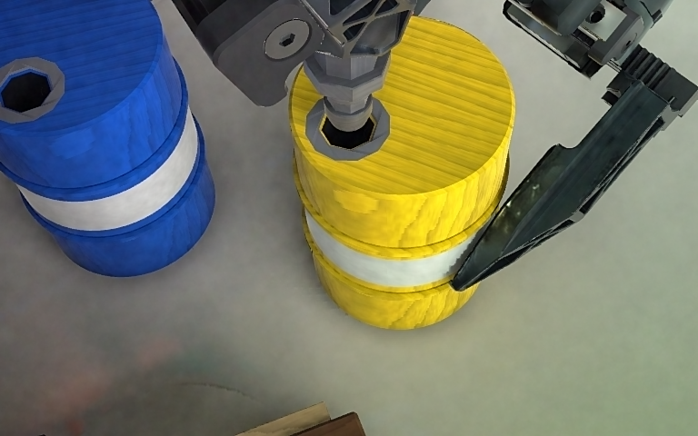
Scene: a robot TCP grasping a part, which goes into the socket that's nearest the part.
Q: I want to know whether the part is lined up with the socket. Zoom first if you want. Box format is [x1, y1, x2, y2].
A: [260, 40, 430, 210]
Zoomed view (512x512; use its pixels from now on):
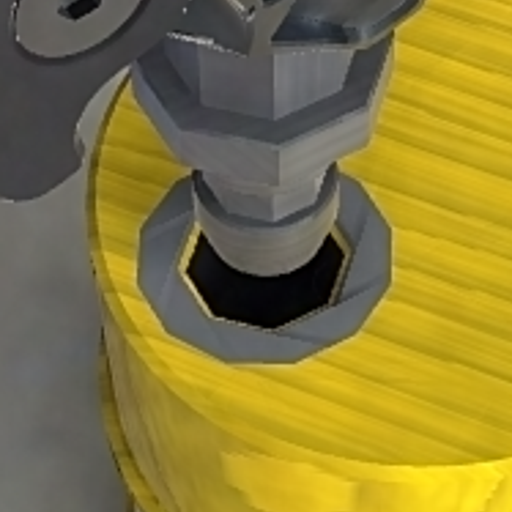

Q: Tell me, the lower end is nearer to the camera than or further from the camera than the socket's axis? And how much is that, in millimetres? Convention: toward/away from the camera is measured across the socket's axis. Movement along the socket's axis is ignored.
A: Nearer, 2 mm

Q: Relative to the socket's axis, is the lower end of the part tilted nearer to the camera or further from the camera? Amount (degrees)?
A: Nearer, 1°

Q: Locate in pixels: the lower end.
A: [266, 231]

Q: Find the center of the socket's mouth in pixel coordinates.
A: [264, 257]

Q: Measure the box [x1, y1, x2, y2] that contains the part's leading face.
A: [205, 182, 328, 281]

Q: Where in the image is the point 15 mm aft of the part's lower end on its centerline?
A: [264, 118]

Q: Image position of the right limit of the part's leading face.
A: [328, 227]

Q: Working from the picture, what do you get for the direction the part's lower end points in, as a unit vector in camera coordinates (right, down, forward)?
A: [0.01, 0.51, 0.86]

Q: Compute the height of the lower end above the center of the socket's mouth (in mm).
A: 6 mm

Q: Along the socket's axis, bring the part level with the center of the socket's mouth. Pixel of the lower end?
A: [270, 273]

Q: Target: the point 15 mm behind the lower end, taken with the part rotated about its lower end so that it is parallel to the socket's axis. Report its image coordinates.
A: [258, 121]

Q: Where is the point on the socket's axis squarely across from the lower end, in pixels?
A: [260, 214]
